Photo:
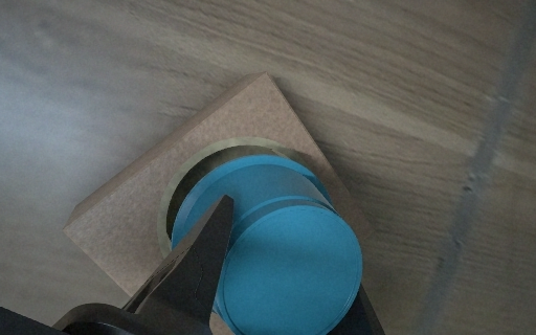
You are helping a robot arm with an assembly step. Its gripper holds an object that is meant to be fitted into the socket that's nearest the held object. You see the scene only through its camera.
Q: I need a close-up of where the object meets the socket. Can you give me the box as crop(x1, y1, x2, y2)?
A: crop(120, 75, 380, 335)
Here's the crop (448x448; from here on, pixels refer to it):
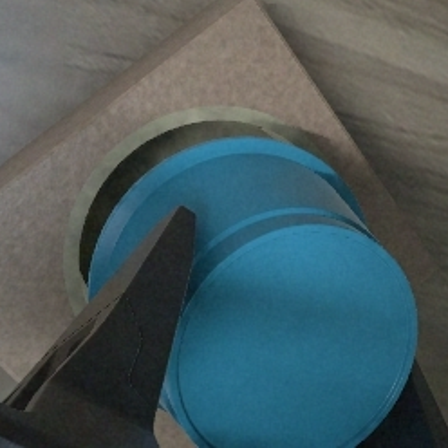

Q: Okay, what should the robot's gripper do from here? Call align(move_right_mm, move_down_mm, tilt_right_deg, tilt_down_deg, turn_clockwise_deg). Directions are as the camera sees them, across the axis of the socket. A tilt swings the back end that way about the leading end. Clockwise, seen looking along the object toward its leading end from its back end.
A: align(1.0, 1.0, -2, -1, 0)

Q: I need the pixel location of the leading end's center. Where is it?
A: (236, 280)

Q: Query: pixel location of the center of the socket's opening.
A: (215, 252)

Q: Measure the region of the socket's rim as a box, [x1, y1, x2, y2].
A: [78, 120, 337, 377]

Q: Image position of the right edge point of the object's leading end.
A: (367, 263)

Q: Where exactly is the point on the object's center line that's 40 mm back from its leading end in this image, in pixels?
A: (296, 348)

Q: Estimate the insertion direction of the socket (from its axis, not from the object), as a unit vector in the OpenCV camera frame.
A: [-0.30, -0.18, 0.94]

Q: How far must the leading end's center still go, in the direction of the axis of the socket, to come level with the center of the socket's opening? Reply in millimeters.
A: 26.3 mm

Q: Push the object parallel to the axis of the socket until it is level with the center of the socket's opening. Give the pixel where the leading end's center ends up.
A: (212, 249)

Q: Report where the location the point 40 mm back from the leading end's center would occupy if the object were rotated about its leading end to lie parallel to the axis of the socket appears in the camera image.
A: (290, 346)
